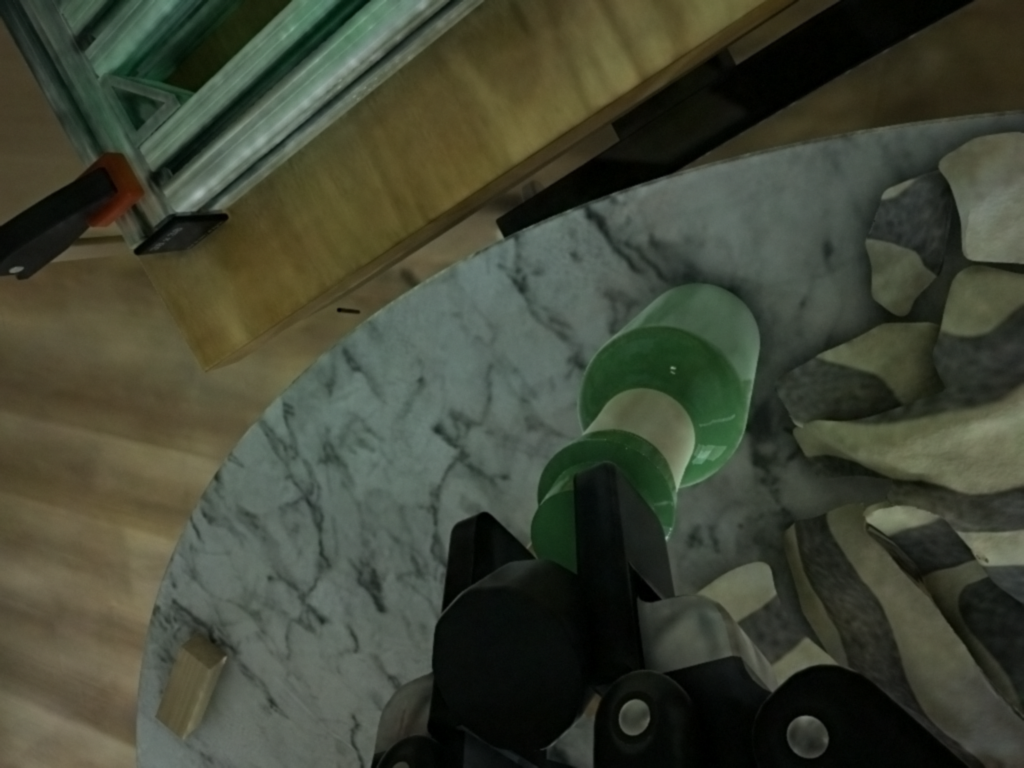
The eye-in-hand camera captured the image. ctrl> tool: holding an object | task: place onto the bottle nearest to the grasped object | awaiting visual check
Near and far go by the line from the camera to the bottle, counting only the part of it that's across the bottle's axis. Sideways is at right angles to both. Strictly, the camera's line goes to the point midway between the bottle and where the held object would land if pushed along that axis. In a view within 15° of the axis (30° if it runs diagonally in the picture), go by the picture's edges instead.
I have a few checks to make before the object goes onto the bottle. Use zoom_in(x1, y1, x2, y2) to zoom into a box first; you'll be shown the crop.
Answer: zoom_in(460, 438, 790, 768)
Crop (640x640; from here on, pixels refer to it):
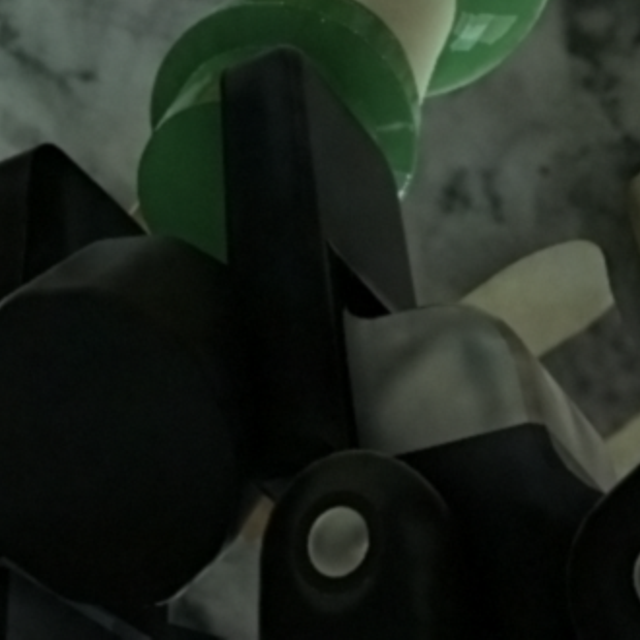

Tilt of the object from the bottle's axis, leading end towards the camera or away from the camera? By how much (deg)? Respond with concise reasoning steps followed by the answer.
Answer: If it were straight, the object would be seen about 40° from end-on
It's seen about 31° from end-on
Its rear end leans 40 - 31 = 9° towards the camera, so its leading end points away from the camera
Answer: Away, 9 deg

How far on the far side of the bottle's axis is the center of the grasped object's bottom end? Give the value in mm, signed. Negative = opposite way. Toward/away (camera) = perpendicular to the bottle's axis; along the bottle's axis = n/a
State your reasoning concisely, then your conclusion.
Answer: Leading end at [161, 374], bottle at [238, 202]
Gap along the axis ≈ 22.2 mm
Pushed straight on, it lands at [237, 235]
Its miss has a component of 28.5 px away from the camera
Scale that way ≈ 9.17 px/mm
Offset = 28.5 / 9.17 = 3.1 mm
Answer: +3.1

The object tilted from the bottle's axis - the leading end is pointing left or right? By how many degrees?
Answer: Right, 8 deg
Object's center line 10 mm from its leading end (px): [109, 425]
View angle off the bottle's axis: 32 deg
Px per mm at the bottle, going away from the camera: 9.2
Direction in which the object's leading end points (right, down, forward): [0.41, -0.04, 0.91]
